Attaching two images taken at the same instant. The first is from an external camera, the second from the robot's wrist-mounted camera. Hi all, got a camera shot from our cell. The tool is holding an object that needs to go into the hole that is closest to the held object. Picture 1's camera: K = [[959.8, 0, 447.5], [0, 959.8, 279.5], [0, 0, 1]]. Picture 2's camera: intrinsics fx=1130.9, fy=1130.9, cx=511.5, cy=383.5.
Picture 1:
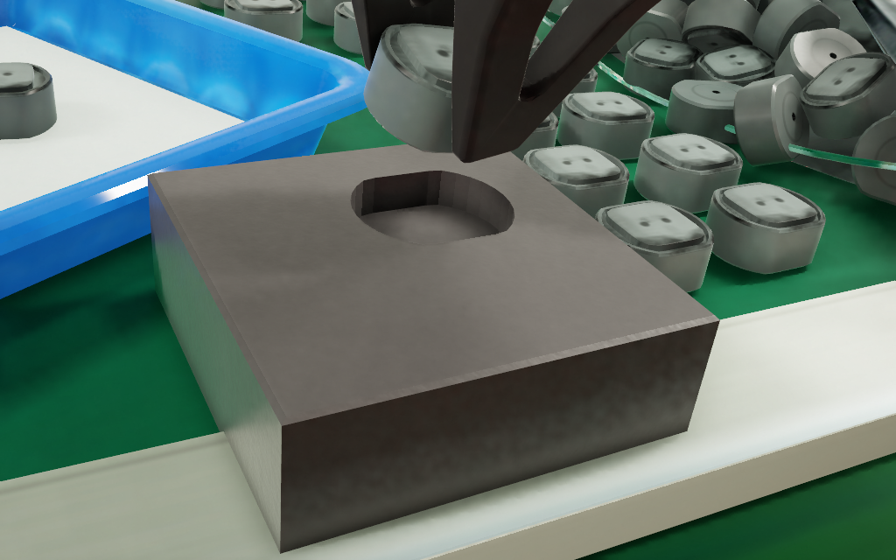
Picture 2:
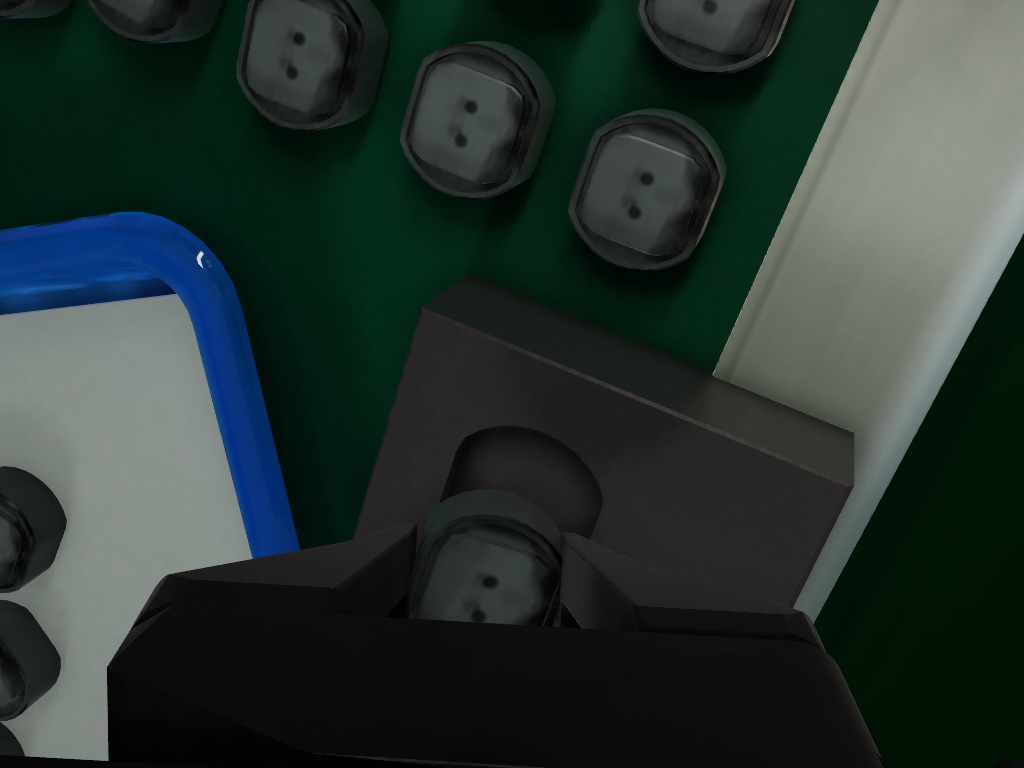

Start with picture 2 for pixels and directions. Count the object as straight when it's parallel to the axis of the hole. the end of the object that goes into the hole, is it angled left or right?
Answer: left
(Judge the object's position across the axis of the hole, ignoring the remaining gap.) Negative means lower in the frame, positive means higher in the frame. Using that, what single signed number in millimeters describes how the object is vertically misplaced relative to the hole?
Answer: -2.0 mm
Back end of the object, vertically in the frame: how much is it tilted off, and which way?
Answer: 4°, up
